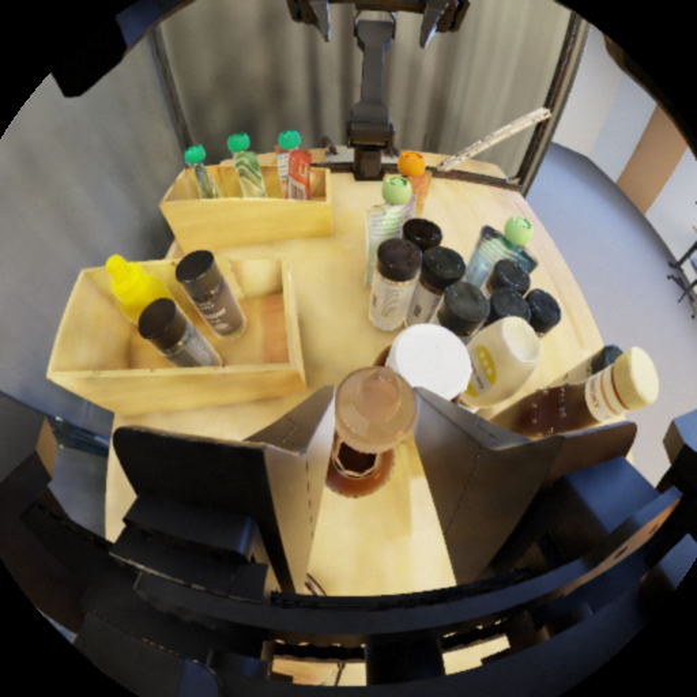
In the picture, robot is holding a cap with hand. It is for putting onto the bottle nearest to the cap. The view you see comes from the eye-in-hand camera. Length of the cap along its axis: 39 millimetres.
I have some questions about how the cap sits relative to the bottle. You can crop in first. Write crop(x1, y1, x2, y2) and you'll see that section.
crop(280, 320, 470, 510)
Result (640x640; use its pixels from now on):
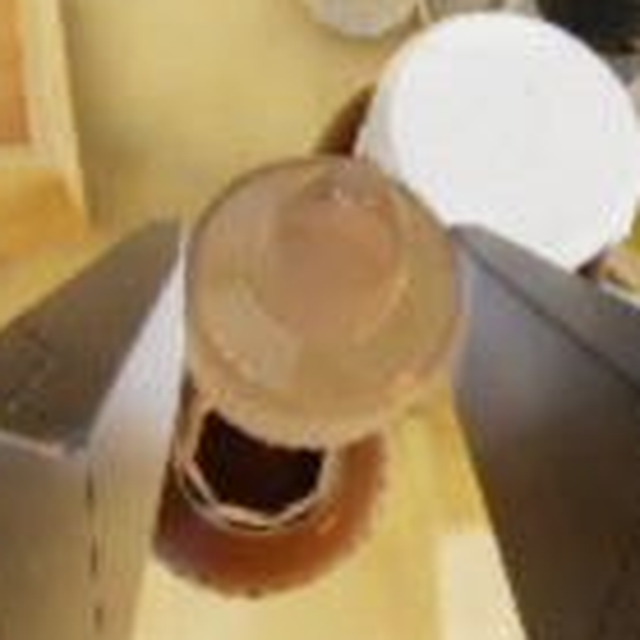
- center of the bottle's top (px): [264, 444]

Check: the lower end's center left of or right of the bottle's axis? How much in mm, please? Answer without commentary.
right, 3.8 mm

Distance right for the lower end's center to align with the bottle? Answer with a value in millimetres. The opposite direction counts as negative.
-3.8
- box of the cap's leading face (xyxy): [178, 210, 433, 451]
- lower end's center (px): [308, 325]

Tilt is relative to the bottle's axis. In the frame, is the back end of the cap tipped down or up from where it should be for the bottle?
up
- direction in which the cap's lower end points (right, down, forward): [-0.03, 0.53, 0.85]
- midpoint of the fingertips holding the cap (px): [294, 265]
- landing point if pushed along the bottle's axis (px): [289, 370]

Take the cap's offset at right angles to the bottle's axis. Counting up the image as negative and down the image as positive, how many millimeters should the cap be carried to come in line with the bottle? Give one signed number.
+11.2 mm
